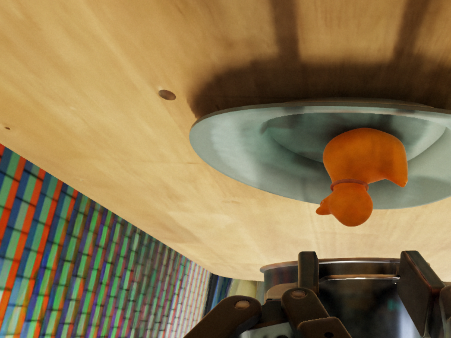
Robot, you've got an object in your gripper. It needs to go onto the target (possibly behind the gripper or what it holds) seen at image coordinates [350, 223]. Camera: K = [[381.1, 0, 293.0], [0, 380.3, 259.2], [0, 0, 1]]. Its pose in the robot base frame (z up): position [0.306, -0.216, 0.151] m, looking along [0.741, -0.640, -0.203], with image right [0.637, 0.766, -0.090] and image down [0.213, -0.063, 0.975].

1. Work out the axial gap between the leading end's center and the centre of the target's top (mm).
23.0
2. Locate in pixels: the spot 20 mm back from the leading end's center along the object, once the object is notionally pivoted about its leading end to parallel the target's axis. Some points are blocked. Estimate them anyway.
(340, 301)
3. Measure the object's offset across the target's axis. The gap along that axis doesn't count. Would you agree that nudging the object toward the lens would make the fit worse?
No
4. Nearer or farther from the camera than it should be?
farther
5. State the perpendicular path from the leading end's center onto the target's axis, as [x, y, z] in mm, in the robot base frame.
[-7.7, 8.8, 0.0]
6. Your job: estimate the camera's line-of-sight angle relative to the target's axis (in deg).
72
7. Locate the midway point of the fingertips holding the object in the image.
(356, 269)
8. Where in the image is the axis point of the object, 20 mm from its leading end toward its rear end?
(343, 301)
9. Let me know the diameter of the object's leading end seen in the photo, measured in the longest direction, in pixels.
170
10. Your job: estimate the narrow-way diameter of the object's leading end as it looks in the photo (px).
17
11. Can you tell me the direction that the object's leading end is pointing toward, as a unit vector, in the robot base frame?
[-0.13, -0.03, -0.99]
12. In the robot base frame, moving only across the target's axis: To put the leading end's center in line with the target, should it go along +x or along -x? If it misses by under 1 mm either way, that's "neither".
-x
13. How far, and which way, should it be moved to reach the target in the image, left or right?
3.2 mm right
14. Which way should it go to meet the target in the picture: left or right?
Right
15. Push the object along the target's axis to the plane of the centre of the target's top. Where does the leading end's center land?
(344, 229)
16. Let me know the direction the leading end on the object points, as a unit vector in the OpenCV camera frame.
[-0.02, -0.99, 0.12]
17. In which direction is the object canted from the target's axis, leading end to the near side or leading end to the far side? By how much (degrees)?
6° to the near side
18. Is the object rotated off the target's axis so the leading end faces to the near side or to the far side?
near side
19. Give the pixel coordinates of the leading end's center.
(342, 267)
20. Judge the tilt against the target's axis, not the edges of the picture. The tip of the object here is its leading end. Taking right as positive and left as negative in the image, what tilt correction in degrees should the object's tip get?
5°
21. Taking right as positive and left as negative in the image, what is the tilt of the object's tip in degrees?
-5°
